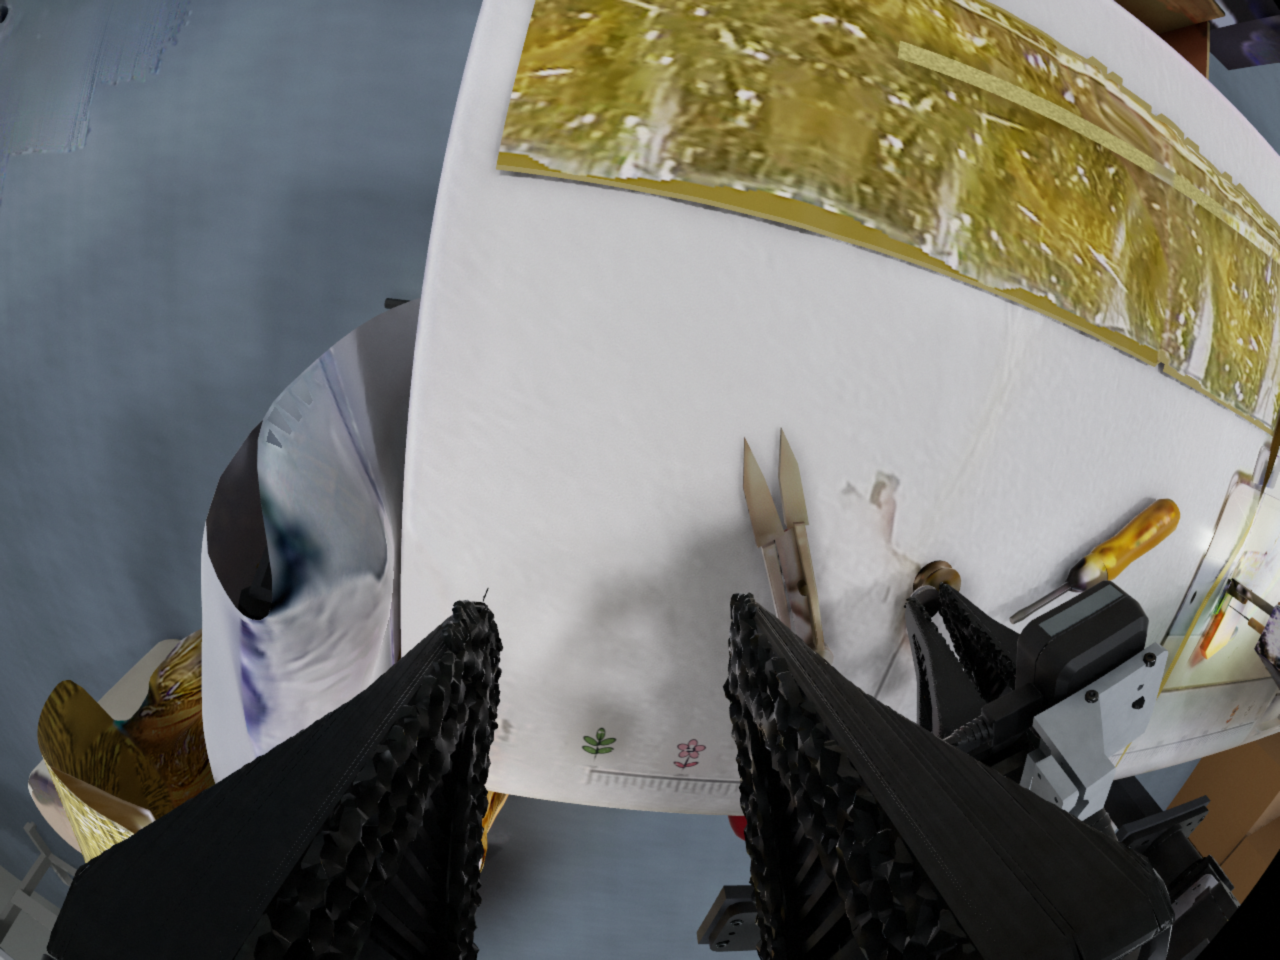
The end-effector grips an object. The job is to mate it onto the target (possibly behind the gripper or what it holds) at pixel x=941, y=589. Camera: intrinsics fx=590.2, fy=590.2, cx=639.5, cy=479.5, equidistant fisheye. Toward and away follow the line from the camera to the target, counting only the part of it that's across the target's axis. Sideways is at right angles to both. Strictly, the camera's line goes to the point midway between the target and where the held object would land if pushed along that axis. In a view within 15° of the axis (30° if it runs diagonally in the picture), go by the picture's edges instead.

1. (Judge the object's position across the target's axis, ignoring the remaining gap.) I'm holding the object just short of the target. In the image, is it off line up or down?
down

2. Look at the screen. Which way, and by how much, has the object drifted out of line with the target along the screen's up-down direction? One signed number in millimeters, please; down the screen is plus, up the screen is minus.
+10.3 mm

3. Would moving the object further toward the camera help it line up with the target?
No

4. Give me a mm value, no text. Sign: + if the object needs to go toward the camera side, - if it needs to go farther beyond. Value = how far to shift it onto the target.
-5.7

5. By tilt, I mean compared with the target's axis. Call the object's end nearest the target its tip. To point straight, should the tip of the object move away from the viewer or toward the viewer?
toward

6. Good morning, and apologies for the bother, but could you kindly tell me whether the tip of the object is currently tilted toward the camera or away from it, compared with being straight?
Away
